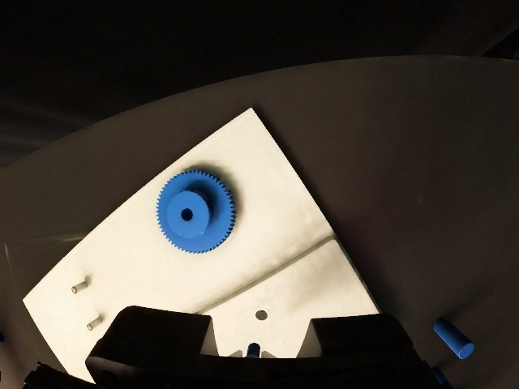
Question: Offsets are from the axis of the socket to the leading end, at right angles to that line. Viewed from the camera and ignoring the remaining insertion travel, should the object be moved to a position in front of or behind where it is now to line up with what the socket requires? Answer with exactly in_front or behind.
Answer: in_front
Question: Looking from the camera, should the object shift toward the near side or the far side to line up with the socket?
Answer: Near side
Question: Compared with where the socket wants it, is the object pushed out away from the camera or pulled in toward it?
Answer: Pushed out
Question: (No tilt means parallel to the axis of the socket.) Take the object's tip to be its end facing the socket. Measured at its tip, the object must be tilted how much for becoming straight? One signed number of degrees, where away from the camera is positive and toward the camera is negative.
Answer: -8°
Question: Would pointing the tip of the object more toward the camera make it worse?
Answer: No
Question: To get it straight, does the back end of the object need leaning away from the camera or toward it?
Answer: Away from the camera
